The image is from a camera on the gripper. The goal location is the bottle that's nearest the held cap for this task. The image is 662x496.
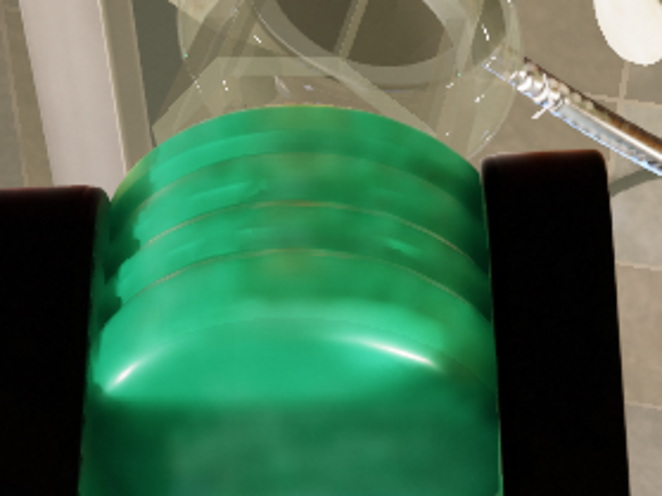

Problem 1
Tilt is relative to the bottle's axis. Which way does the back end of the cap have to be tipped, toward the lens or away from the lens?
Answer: Toward the lens
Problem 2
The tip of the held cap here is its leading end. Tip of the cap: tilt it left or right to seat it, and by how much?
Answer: Right by 12°
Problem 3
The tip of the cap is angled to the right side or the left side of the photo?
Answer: It is angled to the left side.
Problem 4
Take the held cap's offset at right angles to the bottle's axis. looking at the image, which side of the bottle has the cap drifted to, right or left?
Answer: right
